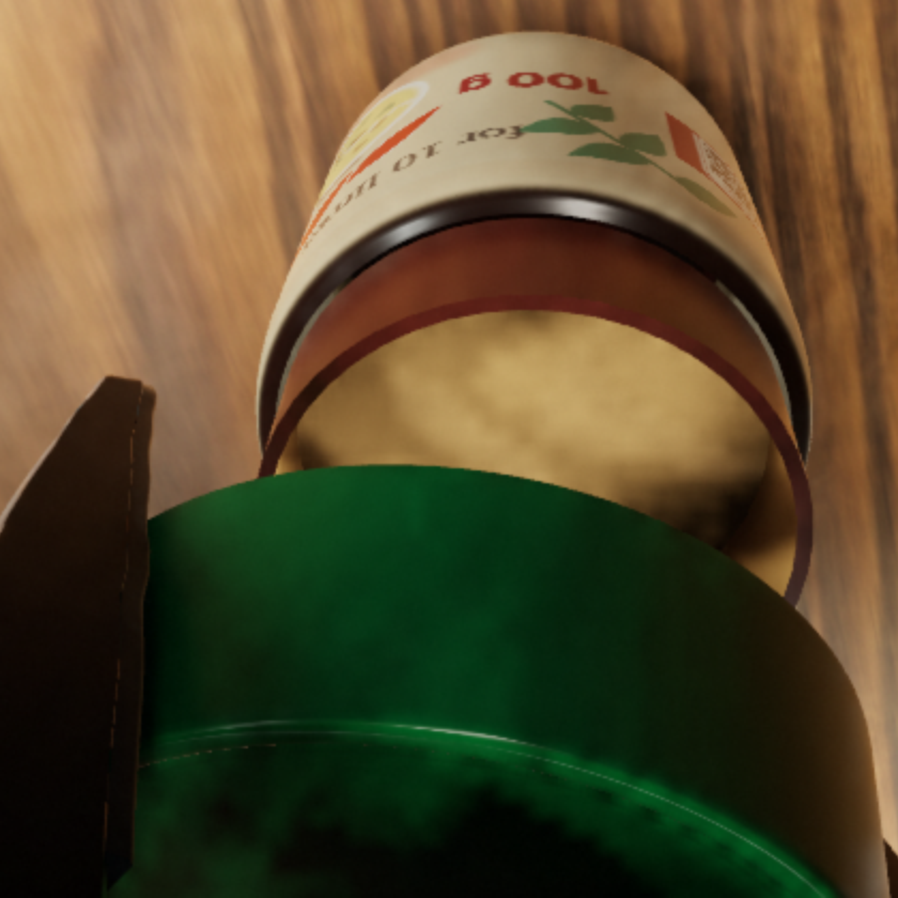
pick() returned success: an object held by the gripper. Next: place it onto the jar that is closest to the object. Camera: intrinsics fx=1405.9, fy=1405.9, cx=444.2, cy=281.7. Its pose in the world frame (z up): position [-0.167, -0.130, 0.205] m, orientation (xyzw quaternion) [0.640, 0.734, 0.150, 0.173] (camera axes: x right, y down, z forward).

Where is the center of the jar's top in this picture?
(529, 543)

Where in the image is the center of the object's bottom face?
(443, 765)

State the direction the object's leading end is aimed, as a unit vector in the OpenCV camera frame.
[0.11, -0.59, 0.80]

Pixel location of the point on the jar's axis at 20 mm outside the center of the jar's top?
(527, 674)

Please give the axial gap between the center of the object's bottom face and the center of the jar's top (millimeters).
36 mm

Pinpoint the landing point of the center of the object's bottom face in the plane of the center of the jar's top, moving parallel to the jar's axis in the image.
(465, 504)

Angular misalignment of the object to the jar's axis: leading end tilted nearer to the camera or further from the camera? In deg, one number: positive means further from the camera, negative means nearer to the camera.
-10

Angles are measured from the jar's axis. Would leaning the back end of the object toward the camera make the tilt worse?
No

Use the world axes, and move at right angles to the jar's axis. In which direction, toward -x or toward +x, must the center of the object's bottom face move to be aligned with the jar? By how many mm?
+x, 4 mm

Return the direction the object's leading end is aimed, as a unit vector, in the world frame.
[-0.18, 0.03, -0.98]

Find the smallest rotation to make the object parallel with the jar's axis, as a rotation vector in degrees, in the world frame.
[-2, -10, 0]

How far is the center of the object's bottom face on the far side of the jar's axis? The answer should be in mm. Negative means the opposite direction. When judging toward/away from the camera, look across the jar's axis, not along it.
-5

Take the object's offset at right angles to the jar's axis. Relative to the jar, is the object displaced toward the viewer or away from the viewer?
Toward the viewer

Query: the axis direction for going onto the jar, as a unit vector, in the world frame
[0.00, 0.00, -1.00]

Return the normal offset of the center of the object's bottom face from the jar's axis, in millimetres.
8 mm
